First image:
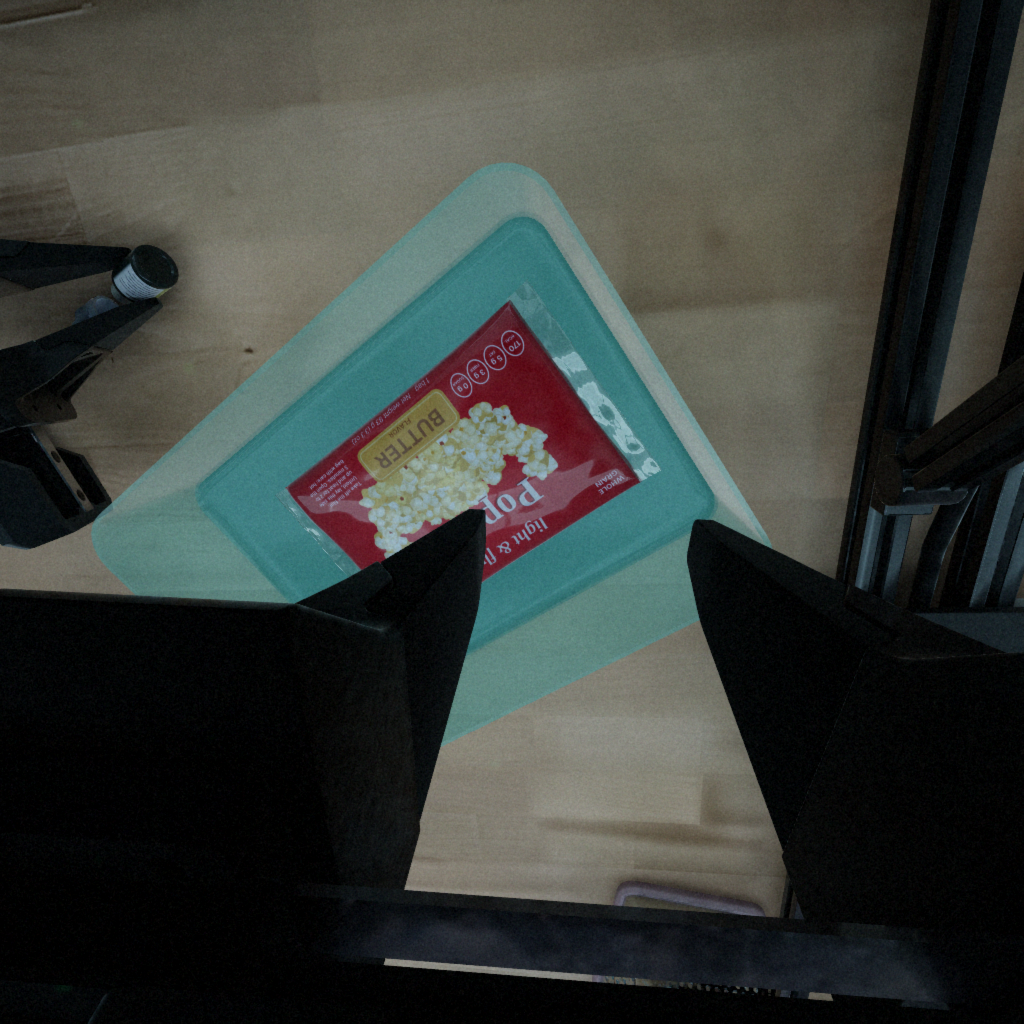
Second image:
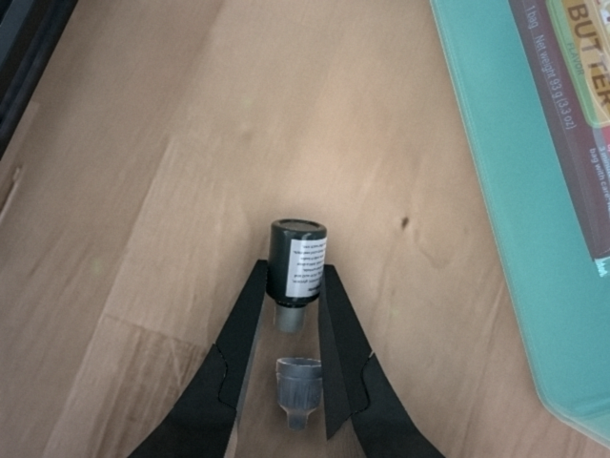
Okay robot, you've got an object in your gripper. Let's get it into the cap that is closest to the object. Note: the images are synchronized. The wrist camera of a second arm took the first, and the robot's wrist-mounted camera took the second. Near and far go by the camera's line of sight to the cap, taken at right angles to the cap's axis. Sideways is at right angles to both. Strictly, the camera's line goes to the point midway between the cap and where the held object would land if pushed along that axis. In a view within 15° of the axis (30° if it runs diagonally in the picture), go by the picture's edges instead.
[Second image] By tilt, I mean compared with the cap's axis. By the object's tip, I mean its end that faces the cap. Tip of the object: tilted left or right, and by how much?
Left by 2°

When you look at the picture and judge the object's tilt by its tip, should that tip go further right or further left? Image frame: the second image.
The tip should go further right.

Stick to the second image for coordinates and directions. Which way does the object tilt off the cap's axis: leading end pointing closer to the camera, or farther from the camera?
farther

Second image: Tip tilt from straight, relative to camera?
22° away from the camera.

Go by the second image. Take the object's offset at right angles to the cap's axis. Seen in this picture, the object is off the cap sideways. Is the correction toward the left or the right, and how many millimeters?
Toward the right, 5 mm

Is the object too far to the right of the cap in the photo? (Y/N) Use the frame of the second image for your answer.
N
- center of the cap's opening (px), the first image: [110, 313]
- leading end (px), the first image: [124, 293]
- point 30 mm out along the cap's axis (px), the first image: [158, 291]
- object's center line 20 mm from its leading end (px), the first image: [141, 278]
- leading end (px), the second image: [288, 324]
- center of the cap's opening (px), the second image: [301, 361]
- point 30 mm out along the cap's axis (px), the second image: [308, 274]
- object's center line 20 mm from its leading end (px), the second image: [294, 270]
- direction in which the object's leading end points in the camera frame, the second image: [-0.10, 0.96, 0.24]
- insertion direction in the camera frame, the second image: [-0.08, 0.99, -0.15]
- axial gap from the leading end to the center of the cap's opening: 12 mm
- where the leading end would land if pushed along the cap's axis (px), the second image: [286, 360]
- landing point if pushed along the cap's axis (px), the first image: [104, 301]

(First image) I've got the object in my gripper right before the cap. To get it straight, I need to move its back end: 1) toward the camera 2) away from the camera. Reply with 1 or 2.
2
